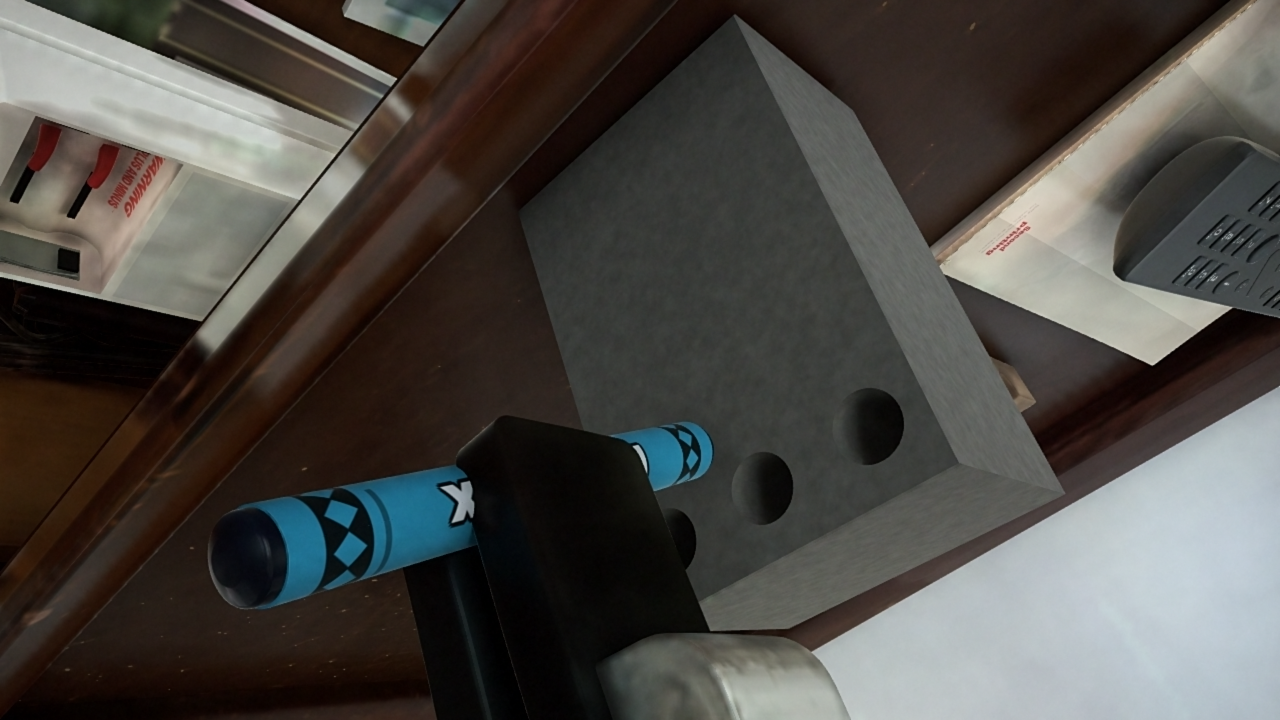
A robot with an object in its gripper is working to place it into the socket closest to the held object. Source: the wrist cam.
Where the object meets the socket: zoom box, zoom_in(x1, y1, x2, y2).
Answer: zoom_in(570, 280, 850, 560)
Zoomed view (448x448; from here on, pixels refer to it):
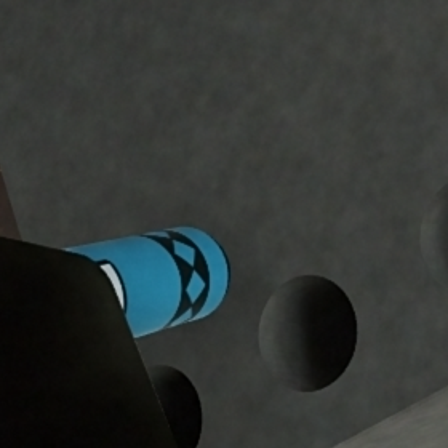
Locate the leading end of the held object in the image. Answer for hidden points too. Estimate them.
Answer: (202, 269)
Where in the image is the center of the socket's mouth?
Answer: (306, 333)
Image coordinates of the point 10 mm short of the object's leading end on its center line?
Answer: (147, 282)
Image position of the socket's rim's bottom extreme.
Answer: (296, 391)
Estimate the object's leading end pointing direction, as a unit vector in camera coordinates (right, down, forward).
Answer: [0.52, -0.04, 0.86]
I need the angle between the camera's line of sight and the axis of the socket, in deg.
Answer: 33°
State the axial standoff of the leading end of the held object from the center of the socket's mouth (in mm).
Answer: 17.8 mm
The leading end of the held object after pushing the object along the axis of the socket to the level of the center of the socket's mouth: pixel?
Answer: (309, 291)
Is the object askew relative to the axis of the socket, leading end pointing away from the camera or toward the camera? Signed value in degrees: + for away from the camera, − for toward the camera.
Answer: 11
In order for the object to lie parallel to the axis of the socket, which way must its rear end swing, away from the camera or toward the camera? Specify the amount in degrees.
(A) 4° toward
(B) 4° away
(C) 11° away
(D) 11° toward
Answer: C
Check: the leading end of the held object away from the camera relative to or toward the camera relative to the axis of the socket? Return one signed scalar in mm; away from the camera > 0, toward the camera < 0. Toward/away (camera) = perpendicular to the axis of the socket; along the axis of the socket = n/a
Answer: 0.6
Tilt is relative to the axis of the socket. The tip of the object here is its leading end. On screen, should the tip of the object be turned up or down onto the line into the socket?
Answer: down
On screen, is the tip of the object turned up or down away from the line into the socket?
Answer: up
